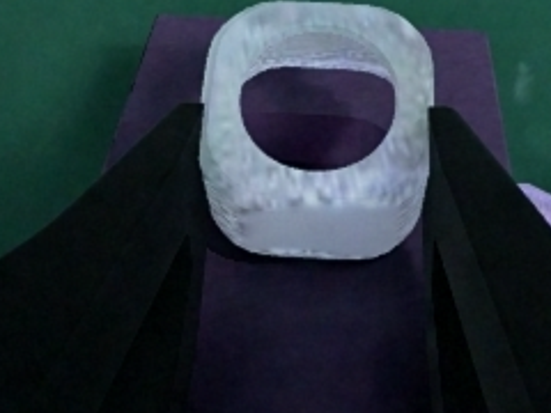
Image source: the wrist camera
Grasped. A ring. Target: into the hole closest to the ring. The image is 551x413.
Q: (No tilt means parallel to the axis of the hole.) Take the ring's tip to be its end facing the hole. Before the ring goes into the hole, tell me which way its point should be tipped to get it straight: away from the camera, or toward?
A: Toward

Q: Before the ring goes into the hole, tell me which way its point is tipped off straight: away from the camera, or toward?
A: Away

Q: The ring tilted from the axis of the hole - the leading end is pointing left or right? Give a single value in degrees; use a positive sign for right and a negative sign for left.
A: +1.1

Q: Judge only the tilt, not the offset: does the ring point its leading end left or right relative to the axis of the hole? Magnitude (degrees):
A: right, 1.1°

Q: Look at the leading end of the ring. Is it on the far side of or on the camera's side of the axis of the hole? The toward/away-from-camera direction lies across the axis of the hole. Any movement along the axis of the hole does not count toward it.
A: camera's side

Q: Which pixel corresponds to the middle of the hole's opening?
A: (301, 182)

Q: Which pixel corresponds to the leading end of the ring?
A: (317, 152)

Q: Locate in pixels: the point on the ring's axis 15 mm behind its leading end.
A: (317, 97)

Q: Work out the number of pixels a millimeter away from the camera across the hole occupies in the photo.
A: 5.2

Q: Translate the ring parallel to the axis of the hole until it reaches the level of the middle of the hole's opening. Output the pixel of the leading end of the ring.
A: (314, 219)

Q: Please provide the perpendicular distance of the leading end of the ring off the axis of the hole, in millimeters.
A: 6.9 mm
